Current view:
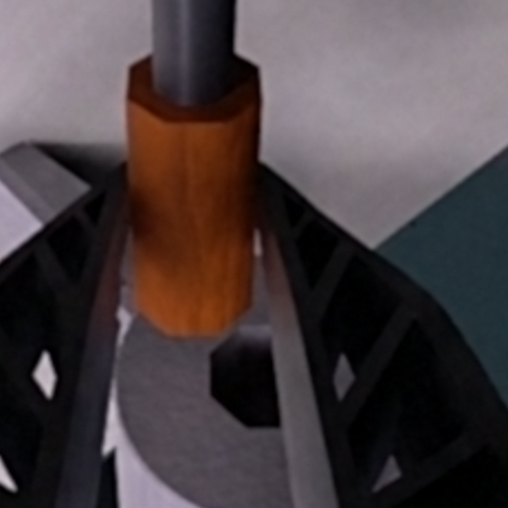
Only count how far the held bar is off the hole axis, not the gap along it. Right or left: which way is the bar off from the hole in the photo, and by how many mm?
Left, 12.4 mm
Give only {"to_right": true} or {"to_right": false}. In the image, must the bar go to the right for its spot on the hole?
{"to_right": true}
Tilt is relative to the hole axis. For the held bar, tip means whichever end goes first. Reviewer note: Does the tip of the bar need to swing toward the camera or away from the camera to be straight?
The tip needs to swing 4° away from the camera.
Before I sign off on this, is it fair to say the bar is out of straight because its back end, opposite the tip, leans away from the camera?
Yes
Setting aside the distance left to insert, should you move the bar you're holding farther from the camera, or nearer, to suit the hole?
Farther
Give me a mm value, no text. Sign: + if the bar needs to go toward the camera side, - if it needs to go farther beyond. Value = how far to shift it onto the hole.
-4.5
